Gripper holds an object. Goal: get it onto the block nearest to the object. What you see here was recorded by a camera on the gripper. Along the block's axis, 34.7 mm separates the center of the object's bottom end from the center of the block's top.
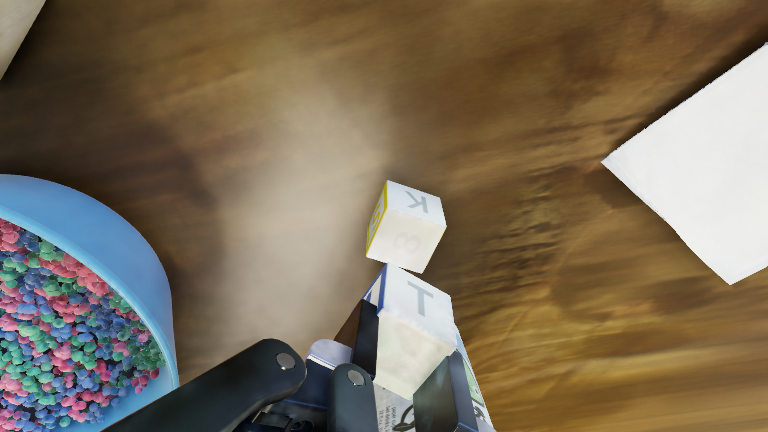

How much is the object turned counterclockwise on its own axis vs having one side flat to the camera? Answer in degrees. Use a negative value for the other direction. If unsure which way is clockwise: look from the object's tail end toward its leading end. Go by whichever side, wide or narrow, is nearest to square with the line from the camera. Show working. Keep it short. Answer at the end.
Across its leading end, its midline runs from (368, 287) to (430, 321)
Square to the camera, that would run from (362, 303) to (436, 305)
So it's rolled about 31° clockwise
Answer: -31

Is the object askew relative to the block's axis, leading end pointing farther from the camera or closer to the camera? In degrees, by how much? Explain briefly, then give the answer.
If it were straight, the object would be seen about 41° from end-on
It's seen about 34° from end-on
Its tail end leans 41 - 34 = 7° closer to the camera, so its leading end points farther from the camera
Answer: 7° farther

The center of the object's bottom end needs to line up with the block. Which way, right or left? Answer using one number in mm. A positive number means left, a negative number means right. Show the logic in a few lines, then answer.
Leading end at (399, 304), block at (405, 242)
Gap along the axis ≈ 34.7 mm
Pushed straight on, it lands at (397, 255)
Its miss has a component of 9.5 px left
Scale that way ≈ 2.14 px/mm
Offset = 9.5 / 2.14 = 4.4 mm
Answer: -4.4

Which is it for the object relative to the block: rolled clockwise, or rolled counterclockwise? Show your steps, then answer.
Across its leading end, its midline runs from (368, 287) to (430, 321)
Matched to the block, that would run from (365, 292) to (433, 316)
So it's rolled about 10° clockwise
Answer: Clockwise

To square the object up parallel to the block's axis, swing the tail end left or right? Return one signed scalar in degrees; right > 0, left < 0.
3

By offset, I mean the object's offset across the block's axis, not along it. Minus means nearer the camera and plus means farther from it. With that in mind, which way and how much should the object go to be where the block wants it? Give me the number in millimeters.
-6.9 mm

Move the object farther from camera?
No

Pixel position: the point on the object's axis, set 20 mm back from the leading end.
(398, 335)

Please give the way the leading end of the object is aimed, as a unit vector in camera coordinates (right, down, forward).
[0.05, -0.40, 0.92]

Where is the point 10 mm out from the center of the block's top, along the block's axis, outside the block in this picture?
(406, 254)

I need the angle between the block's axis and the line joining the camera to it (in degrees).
33
